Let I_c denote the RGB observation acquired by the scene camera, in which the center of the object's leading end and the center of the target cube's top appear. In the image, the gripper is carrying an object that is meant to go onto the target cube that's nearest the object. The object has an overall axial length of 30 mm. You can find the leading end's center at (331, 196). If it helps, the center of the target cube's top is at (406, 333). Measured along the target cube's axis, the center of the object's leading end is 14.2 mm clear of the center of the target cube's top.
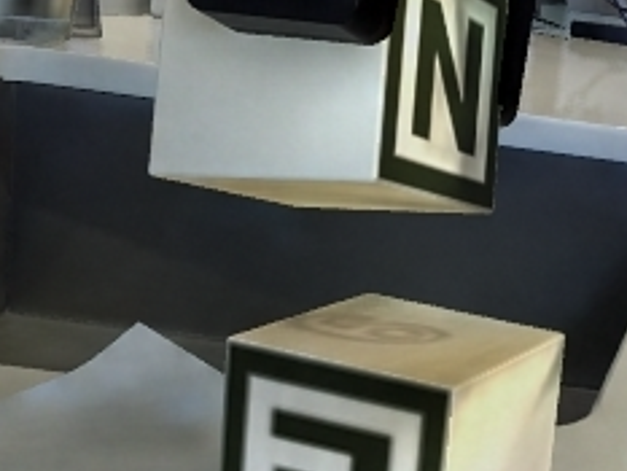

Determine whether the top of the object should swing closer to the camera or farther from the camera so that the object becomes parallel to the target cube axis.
closer
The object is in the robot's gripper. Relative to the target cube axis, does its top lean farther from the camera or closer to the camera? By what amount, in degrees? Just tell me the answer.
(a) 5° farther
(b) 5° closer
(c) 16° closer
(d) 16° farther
d
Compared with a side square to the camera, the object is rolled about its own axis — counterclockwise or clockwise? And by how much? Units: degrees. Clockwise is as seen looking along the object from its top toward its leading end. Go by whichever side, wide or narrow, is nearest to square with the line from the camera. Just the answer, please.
33° clockwise
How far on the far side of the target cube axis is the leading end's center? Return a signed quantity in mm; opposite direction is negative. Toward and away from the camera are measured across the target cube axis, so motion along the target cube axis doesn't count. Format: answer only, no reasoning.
11
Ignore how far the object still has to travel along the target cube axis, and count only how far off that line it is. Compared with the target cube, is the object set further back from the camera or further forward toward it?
Further back
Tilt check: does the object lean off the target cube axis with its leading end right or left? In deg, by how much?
0°
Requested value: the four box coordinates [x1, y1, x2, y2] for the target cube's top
[220, 290, 570, 387]
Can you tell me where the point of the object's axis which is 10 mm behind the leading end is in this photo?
(338, 116)
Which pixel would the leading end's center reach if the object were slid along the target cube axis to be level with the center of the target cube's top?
(323, 306)
